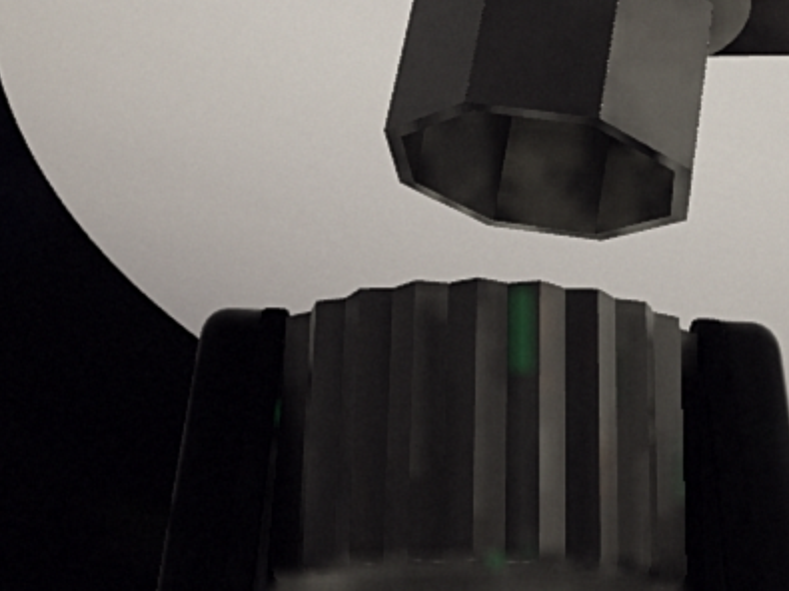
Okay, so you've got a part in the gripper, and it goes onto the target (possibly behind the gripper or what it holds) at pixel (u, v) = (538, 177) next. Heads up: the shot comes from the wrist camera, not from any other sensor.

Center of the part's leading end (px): (486,351)
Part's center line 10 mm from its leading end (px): (484,480)

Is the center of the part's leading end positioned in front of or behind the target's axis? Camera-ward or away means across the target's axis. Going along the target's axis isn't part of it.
In front

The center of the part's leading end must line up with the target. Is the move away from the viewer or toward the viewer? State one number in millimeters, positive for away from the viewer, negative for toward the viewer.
5

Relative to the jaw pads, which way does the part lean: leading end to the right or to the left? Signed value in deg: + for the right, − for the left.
-1

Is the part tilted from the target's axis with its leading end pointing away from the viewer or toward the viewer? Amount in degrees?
Away, 1°

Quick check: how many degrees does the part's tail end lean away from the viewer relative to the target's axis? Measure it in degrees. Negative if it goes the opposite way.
-1

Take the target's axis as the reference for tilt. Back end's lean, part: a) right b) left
a

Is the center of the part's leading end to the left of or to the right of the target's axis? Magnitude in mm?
Left, 2 mm

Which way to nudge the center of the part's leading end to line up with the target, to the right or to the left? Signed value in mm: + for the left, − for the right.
-2
